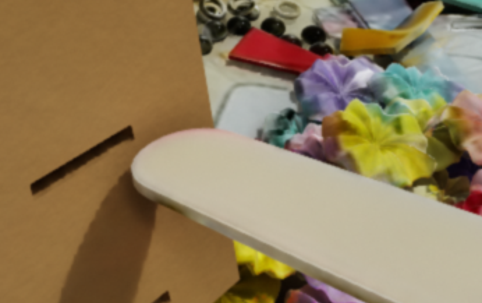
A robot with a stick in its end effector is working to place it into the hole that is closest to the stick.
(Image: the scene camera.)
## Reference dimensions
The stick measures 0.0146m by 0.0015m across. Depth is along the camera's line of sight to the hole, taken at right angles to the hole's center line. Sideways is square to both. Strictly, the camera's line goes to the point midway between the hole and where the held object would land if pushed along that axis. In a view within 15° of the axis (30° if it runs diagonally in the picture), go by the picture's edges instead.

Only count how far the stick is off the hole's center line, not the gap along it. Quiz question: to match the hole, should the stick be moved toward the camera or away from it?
Toward it

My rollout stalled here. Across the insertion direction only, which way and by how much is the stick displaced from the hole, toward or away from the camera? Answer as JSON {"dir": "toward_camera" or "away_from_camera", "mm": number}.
{"dir": "away_from_camera", "mm": 7.7}

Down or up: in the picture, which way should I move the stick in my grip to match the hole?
down

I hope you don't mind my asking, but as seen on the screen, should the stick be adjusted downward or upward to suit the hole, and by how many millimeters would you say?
Downward, 4.7 mm
